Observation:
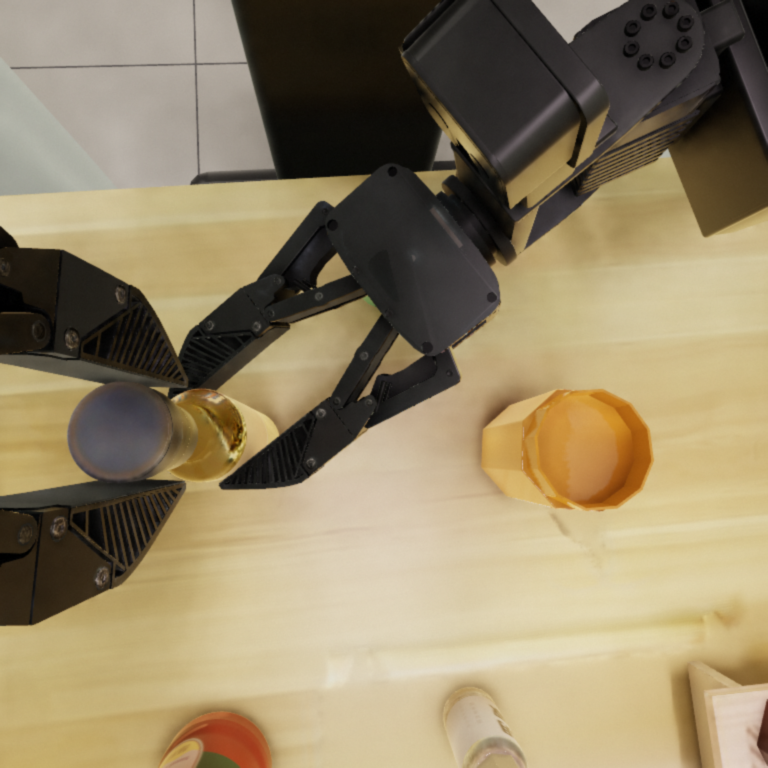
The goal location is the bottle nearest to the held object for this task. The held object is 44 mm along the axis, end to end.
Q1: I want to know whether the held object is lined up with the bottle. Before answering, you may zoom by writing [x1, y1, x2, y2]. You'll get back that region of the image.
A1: [80, 360, 230, 510]
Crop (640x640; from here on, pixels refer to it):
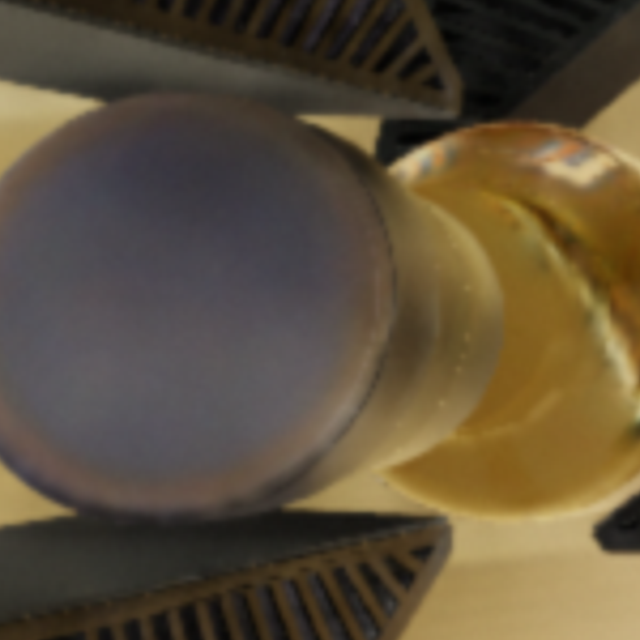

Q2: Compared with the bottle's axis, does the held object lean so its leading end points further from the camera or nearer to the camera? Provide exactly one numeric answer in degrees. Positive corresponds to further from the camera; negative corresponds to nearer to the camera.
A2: 1.4

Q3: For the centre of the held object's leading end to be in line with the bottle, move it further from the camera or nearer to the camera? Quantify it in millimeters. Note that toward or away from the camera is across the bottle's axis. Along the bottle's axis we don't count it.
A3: Nearer, 1.8 mm

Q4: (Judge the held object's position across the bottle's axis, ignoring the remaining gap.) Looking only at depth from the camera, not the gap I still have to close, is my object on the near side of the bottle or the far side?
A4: It's on the far side.
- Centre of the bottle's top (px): (428, 308)
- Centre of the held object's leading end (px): (362, 328)
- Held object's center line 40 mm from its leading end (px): (195, 313)
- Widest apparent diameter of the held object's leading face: 295 px
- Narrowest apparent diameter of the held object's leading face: 274 px
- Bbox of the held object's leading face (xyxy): [218, 188, 504, 471]
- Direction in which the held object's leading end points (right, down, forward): [-0.08, 0.13, 0.99]
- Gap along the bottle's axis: 12.5 mm
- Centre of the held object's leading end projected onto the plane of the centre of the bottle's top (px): (405, 333)
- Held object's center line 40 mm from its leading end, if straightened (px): (183, 308)
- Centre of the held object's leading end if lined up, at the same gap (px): (387, 302)
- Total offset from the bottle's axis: 3.3 mm
